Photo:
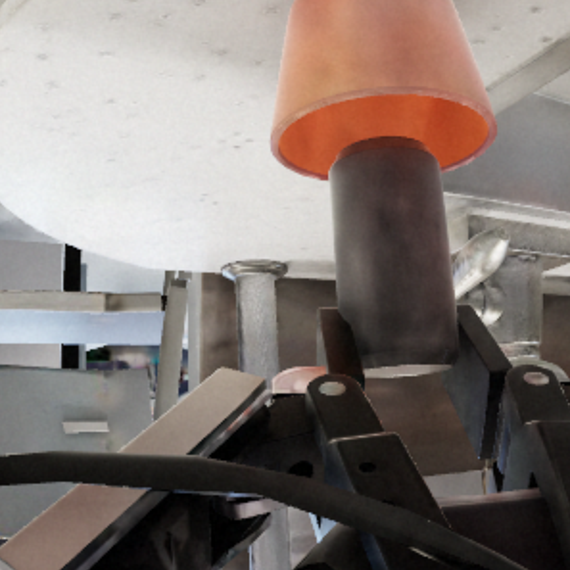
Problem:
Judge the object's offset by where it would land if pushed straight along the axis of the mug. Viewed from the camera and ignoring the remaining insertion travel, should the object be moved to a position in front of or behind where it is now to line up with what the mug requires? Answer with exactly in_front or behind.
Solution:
in_front
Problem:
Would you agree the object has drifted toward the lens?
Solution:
No
